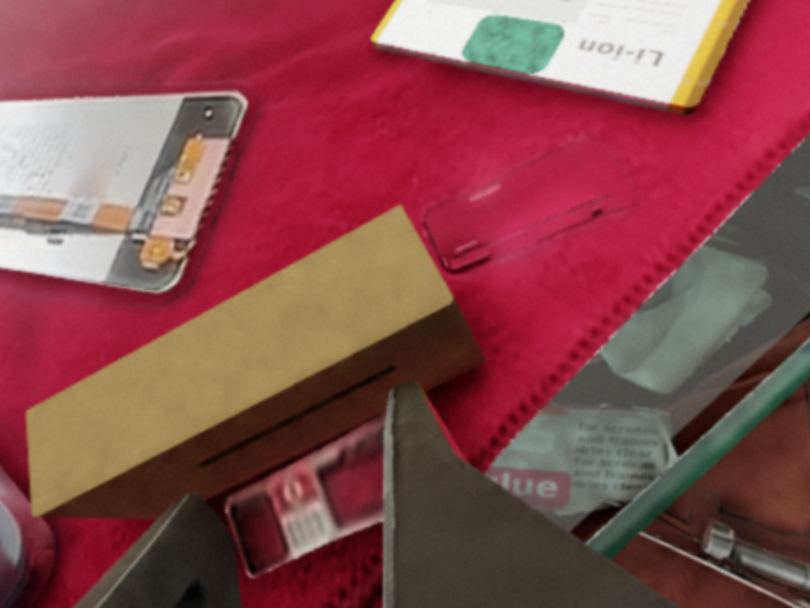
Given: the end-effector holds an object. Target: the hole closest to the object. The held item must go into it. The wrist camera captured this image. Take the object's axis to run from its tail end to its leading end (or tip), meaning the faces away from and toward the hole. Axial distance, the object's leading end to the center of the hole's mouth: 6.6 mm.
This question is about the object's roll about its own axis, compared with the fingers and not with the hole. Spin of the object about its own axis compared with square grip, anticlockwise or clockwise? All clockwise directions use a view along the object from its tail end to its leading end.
anticlockwise
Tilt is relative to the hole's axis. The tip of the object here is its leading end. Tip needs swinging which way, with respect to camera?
Away from the camera.
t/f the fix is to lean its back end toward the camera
true
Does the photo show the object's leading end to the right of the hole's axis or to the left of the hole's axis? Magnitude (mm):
right, 0.4 mm
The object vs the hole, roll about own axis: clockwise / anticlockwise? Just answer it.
anticlockwise
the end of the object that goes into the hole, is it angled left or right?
left
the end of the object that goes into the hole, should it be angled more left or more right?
right
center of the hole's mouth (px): (293, 418)
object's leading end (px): (307, 451)
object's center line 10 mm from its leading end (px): (329, 506)
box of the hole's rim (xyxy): [193, 365, 397, 467]
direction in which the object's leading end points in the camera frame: [-0.40, -0.83, 0.39]
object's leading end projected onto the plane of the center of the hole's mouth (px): (295, 418)
